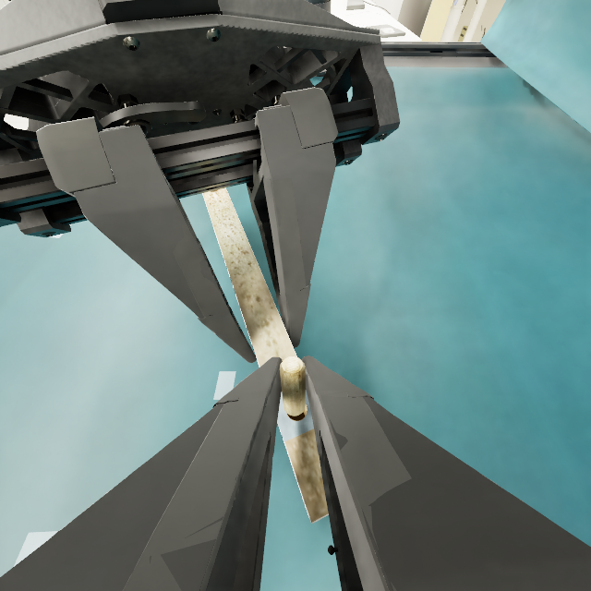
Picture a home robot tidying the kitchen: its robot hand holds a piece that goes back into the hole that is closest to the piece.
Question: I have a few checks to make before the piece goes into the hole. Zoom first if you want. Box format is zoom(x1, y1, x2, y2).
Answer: zoom(250, 330, 350, 430)
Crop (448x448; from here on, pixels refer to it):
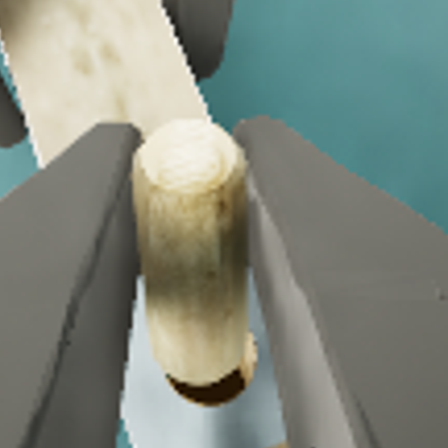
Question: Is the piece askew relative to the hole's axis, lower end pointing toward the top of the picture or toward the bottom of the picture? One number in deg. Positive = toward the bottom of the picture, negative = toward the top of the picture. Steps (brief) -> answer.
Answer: Lower end at [198, 346]
20 mm back along its center line: [190, 197]
If it were straight, that would be at [196, 277]
The difference has a component of 83.5 px toward the top of the picture
At about 14.45 px/mm, that's 83.5 / 14.45 = 5.8 mm
Its top leans asin(5.8 / 20) = 17° that way, so its lower end points toward the bottom of the picture
Answer: +17
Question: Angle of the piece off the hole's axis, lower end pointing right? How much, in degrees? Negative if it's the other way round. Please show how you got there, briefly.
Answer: Lower end at [198, 346]
20 mm back along its center line: [190, 197]
If it were straight, that would be at [196, 277]
The difference has a component of 6.2 px left
At about 14.48 px/mm, that's 6.2 / 14.48 = 0.4 mm
Its top leans asin(0.4 / 20) = 1° that way, so its lower end points right
Answer: +1
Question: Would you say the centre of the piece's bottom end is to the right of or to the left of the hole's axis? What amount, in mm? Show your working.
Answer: Lower end at [198, 346], hole at [208, 355]
Gap along the axis ≈ 4.8 mm
Pushed straight in, it lands at [199, 359]
Its miss has a component of 9.5 px left
Scale that way ≈ 11.83 px/mm
Offset = 9.5 / 11.83 = 0.8 mm
Answer: 0.8 mm left
